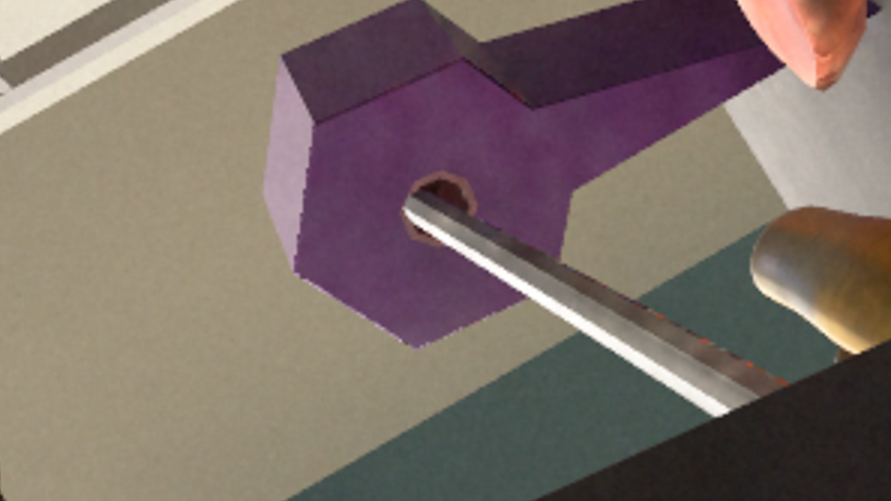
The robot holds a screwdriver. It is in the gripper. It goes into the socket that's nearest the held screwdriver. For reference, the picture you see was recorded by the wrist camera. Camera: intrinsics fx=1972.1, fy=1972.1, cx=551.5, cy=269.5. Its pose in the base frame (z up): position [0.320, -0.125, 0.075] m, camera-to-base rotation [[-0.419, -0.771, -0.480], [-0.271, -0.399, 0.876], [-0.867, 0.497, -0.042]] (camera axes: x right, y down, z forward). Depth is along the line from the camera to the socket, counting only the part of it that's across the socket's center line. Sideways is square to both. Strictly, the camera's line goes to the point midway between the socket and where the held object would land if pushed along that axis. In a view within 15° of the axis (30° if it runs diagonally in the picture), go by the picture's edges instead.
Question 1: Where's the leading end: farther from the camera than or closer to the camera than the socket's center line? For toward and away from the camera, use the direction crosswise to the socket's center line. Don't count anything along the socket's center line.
Closer

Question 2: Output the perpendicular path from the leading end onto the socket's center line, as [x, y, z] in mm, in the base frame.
[-7.6, 0.0, -2.3]

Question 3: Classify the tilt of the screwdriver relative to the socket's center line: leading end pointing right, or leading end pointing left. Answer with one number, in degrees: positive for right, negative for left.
-10

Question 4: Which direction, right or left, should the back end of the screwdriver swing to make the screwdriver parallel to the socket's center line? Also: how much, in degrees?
Left, 10°

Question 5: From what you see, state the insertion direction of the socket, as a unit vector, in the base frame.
[0.00, 1.00, 0.00]

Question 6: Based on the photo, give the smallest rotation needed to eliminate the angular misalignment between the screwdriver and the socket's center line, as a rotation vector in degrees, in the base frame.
[-10, 0, -10]

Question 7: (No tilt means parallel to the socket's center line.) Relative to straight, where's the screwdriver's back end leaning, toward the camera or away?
It's leaning toward the camera.

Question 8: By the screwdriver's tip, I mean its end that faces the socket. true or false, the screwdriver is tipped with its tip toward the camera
false

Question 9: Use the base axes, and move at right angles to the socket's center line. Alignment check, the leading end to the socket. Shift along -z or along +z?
-z

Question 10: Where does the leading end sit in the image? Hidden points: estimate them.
(420, 206)

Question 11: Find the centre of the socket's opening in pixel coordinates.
(439, 209)

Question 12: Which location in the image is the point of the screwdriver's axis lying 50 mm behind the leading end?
(539, 262)

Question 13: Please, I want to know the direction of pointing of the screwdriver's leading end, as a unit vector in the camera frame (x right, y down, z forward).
[-0.34, -0.16, 0.93]

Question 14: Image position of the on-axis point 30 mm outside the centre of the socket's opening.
(488, 292)

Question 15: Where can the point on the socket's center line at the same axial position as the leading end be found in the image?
(458, 240)

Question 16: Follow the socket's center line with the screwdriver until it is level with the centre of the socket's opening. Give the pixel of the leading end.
(402, 176)

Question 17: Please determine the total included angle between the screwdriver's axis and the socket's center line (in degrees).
15°
